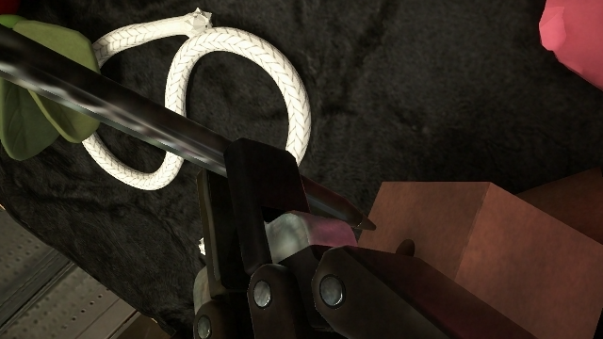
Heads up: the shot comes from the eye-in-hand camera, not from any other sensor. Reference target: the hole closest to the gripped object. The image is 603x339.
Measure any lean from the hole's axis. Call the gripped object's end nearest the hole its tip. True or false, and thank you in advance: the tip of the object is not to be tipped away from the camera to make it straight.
True
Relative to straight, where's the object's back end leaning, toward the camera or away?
It's leaning toward the camera.
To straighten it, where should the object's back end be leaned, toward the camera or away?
It should be leaned away from the camera.
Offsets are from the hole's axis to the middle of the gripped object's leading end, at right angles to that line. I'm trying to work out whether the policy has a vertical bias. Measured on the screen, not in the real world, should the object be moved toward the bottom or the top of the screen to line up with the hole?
Bottom
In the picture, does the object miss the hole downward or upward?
It misses upward in the picture.
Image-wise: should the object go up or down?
Down
